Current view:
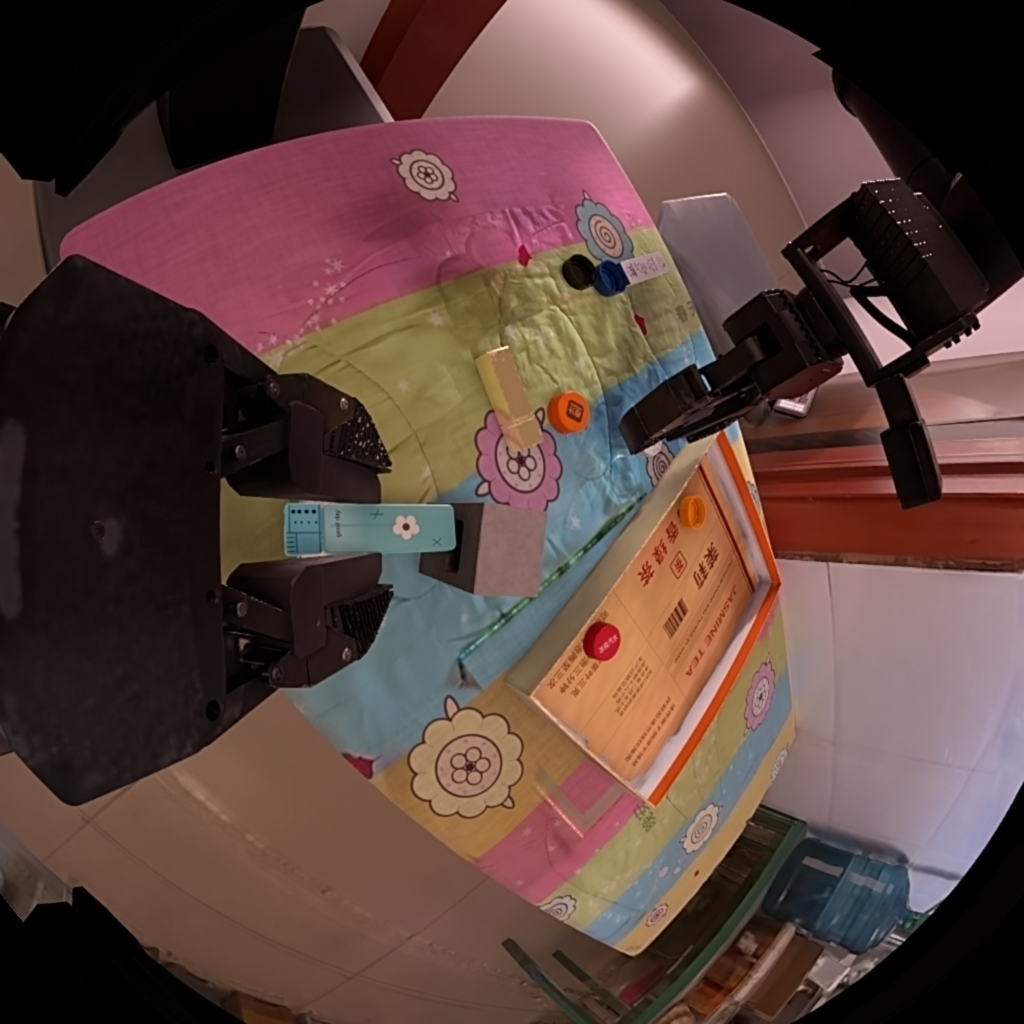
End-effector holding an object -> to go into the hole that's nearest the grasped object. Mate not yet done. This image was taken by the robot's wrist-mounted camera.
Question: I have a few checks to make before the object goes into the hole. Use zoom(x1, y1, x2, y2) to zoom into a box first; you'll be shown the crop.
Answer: zoom(270, 440, 520, 690)
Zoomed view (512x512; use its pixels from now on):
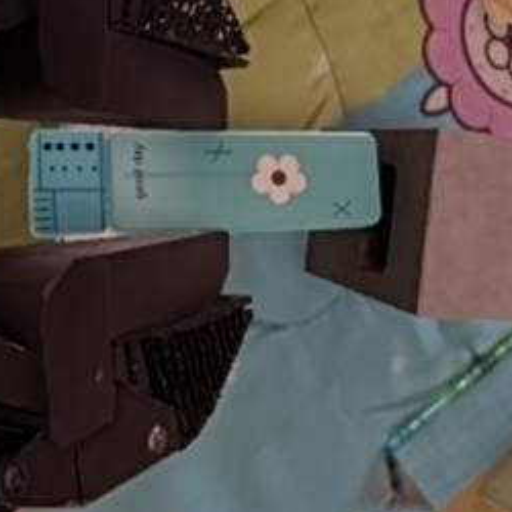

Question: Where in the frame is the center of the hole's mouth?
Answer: [377, 218]

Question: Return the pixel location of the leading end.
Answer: [372, 179]

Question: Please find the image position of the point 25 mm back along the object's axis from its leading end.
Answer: [275, 181]

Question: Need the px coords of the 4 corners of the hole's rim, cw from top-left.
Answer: [370, 162], [398, 164], [385, 278], [357, 268]

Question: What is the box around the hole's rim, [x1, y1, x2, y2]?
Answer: [357, 162, 398, 278]

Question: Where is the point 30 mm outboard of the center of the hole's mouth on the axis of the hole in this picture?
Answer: [262, 206]

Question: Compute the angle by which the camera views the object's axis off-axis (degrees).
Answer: 66

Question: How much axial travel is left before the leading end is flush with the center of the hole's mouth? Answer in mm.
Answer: 3.5 mm

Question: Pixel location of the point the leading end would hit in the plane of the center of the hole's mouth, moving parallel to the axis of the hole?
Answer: [385, 181]

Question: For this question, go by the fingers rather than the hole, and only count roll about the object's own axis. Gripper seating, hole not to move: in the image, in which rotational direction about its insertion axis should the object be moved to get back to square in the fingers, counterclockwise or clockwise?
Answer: Clockwise

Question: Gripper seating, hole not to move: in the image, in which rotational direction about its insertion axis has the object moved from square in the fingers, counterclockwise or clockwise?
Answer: Counterclockwise

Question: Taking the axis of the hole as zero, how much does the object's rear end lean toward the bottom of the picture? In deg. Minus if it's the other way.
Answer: +7

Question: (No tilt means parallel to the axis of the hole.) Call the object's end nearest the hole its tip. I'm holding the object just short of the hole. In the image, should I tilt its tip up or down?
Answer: Down

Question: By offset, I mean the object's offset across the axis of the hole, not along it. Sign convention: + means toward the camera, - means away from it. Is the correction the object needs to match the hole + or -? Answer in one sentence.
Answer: The correction is -.

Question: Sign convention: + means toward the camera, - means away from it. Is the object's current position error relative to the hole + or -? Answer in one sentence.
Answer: The error is +.

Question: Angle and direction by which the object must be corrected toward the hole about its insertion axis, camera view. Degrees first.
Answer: 10° clockwise

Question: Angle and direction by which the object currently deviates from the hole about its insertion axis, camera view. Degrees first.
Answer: 10° counterclockwise
